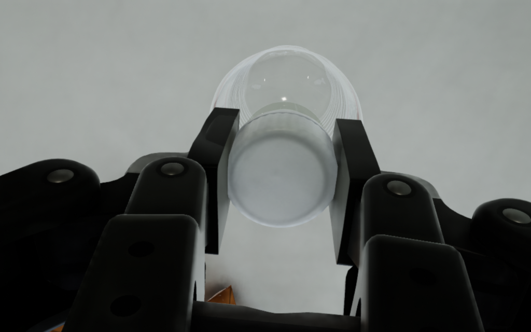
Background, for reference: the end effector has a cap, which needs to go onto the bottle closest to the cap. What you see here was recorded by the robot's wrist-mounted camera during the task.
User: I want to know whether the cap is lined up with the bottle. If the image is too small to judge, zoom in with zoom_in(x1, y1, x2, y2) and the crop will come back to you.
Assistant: zoom_in(200, 70, 390, 260)
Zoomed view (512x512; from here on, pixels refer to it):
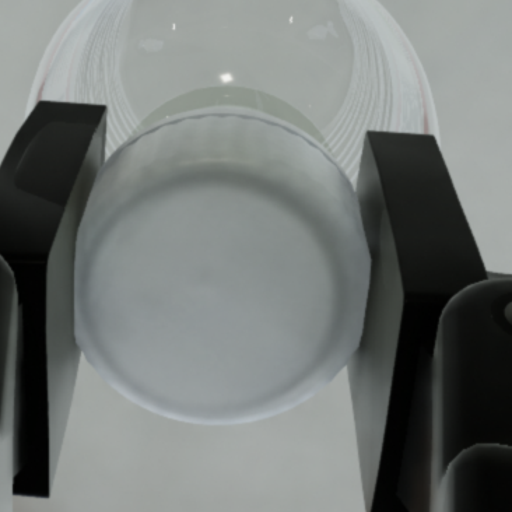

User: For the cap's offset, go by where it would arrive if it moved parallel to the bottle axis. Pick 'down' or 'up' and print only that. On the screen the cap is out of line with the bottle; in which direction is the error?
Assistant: up

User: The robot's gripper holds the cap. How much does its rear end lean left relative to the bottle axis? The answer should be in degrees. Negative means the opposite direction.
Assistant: 0

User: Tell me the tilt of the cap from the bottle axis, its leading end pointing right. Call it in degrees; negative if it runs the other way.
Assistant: 0

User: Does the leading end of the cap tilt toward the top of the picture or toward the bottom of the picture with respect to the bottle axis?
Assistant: up
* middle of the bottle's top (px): (225, 203)
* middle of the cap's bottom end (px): (220, 241)
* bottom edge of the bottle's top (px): (224, 316)
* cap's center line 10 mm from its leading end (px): (218, 278)
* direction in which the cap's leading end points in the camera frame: [0.05, -0.36, 0.93]
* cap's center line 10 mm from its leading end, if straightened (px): (218, 269)
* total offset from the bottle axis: 3.1 mm
